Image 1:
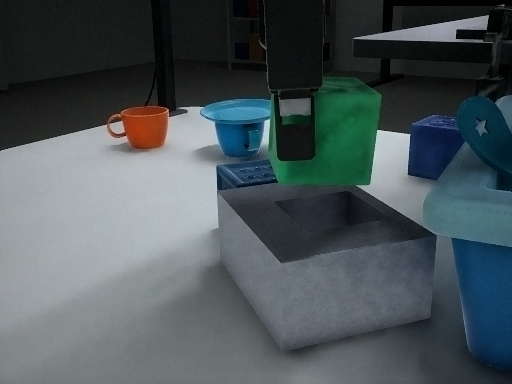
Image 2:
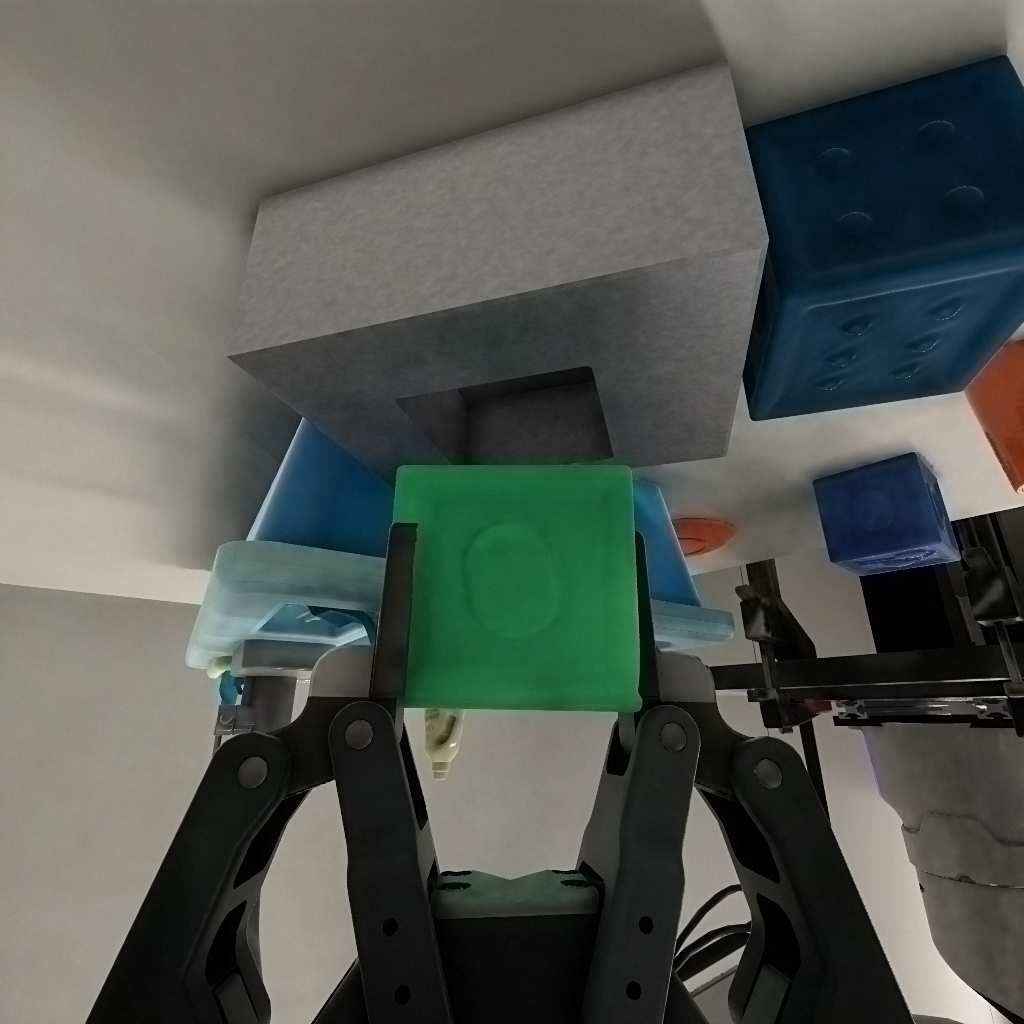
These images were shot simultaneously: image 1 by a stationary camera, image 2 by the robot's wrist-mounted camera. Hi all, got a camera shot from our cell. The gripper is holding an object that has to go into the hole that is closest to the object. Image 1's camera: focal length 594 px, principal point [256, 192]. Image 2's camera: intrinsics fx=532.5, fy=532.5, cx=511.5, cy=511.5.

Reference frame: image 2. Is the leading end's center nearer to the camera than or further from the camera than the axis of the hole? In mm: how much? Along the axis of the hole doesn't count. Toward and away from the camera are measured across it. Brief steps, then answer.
Image 2: leading end at [517, 498], hole at [515, 431]
Image 1: leading end at [315, 170], hole at [329, 209]
Let g be the gap along the axis, d the offset away from image 2's camera, and s the offset to the right in image 2
s ≈ 0.3 mm
In image 2 it looks 18.4 mm out along the axis: 0.87 g + 0.49 d = 18.4
In image 1 it looks -8.7 mm across the axis (right is positive): 0.98 d - 0.19 s = -8.7
Solving: g = 26.1 mm, d = -8.8 mm
So: Nearer, 8.8 mm
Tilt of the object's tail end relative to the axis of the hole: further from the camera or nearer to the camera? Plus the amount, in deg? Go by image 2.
Further, 4°
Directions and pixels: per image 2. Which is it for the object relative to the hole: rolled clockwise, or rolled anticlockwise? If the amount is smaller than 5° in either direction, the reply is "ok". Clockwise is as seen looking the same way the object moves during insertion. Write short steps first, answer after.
Across its leading end, its midline runs from [419, 498] to [615, 499]
Matched to the hole, that would run from [427, 505] to [616, 491]
So it's rolled about 14° clockwise
So: Clockwise
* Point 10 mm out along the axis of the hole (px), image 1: [329, 194]
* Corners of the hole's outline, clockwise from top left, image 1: [273, 201], [348, 190], [391, 218], [307, 232]
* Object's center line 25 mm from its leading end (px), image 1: [319, 131]
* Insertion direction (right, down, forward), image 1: [0.03, 0.94, 0.33]
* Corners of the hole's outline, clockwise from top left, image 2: [392, 399], [591, 364], [614, 458], [463, 477]
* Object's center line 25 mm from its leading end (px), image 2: [515, 588]
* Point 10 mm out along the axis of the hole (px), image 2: [515, 460]
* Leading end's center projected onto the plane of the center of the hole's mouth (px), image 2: [516, 417]
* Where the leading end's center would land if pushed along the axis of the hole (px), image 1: [315, 210]
